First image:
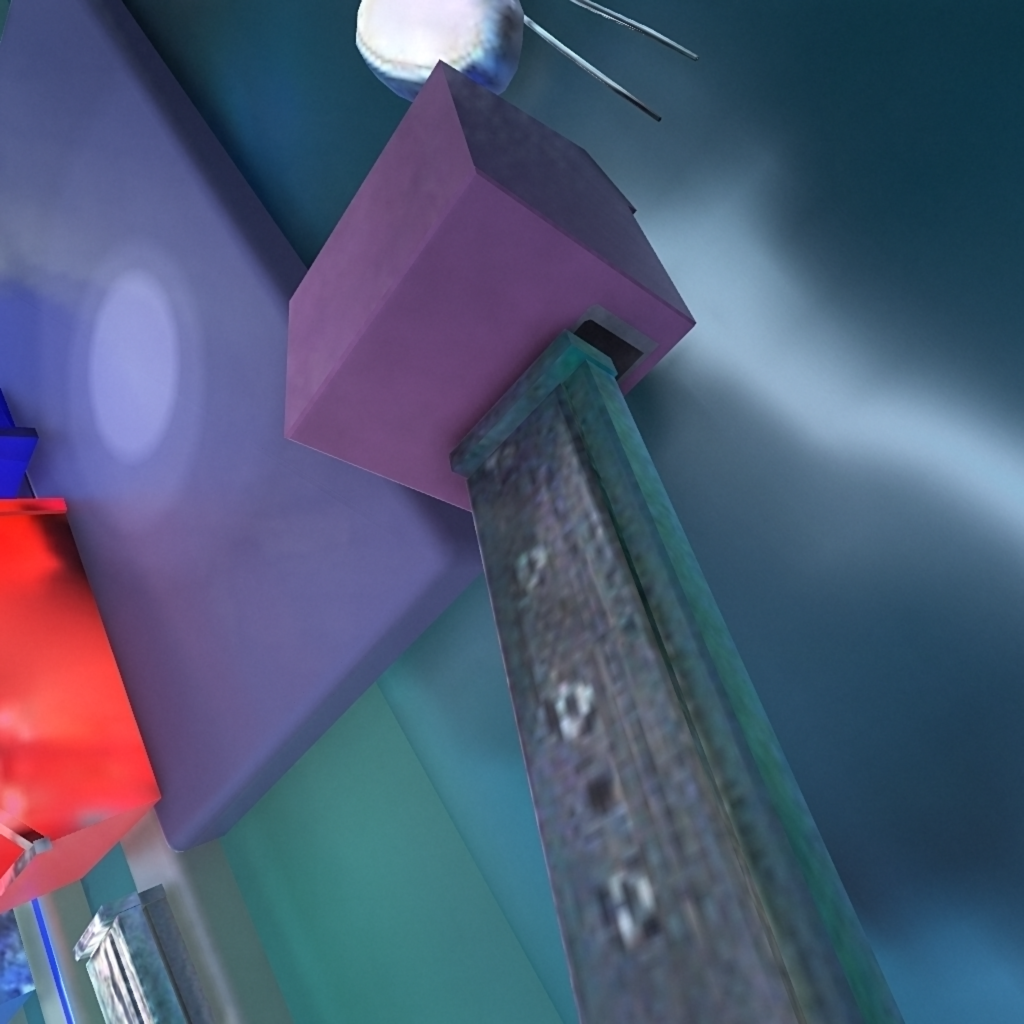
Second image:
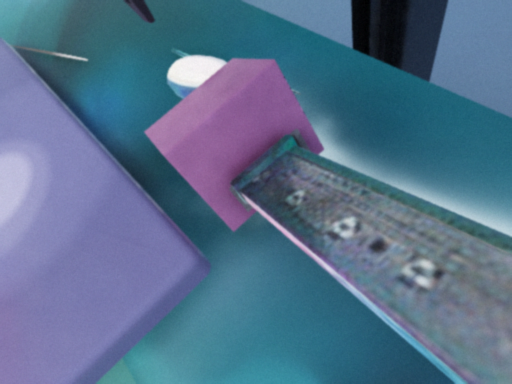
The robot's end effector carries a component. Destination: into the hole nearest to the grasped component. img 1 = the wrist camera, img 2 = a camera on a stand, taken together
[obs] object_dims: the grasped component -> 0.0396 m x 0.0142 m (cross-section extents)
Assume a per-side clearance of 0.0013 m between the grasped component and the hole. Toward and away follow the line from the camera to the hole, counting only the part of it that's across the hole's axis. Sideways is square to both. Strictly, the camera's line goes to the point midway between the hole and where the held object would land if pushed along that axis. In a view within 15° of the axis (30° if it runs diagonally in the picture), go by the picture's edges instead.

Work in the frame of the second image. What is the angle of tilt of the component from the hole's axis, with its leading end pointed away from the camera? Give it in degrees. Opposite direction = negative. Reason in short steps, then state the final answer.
If it were straight, the component would be seen about 32° from end-on
It's seen about 33° from end-on
Its tail end leans 33 - 32 = 1° further from the camera, so its leading end points nearer to the camera
=> -1
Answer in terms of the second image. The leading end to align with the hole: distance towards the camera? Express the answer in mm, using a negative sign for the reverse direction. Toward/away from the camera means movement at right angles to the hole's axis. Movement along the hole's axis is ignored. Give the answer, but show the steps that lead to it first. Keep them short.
The second image: leading end at [264, 167], hole at [272, 170]
The first image: leading end at [525, 407], hole at [552, 404]
Let g be the gap along the axis, d the offset away from the second image's camera, and s the offset downward in the second image
s ≈ 0.6 mm
In the second image it looks -4.5 mm out along the axis: 0.56 g + 0.83 d = -4.5
In the first image it looks -5.7 mm across the axis (right is positive): 0.83 d - 0.56 s = -5.7
Solving: g = 1.5 mm, d = -6.5 mm
=> -6.5
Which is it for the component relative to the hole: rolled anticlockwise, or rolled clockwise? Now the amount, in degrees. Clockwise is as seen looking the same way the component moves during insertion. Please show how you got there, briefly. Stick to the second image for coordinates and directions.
Across its leading end, its midline runs from [235, 191] to [292, 143]
Matched to the hole, that would run from [236, 192] to [291, 142]
So it's rolled about 2° clockwise
=> 2° clockwise
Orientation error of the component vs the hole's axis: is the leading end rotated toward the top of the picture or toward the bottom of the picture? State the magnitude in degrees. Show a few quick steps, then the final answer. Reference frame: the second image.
Leading end at [264, 167]
50 mm back along its center line: [322, 202]
If it were straight, that would be at [321, 201]
The difference has a component of 0.1 px toward the top of the picture
At about 2.5 px/mm, that's 0.1 / 2.5 = 0.0 mm
Its tail end leans asin(0.0 / 50) = 0° that way
=> 0°
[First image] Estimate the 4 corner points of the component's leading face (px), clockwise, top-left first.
[562, 326], [610, 358], [494, 475], [446, 453]
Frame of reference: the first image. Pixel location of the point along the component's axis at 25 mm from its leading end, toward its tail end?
[550, 488]
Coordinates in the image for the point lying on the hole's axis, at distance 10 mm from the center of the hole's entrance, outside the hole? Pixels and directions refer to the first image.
[562, 434]
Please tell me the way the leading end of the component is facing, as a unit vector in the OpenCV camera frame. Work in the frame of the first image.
[-0.19, -0.73, 0.66]
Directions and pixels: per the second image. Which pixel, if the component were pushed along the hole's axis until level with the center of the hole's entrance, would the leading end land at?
[262, 166]
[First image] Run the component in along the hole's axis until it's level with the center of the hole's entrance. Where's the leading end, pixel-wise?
[524, 402]
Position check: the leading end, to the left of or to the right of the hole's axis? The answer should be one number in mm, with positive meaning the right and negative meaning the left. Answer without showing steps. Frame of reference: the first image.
-5.8
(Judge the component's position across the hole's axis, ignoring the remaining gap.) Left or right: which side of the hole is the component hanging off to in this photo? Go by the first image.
left
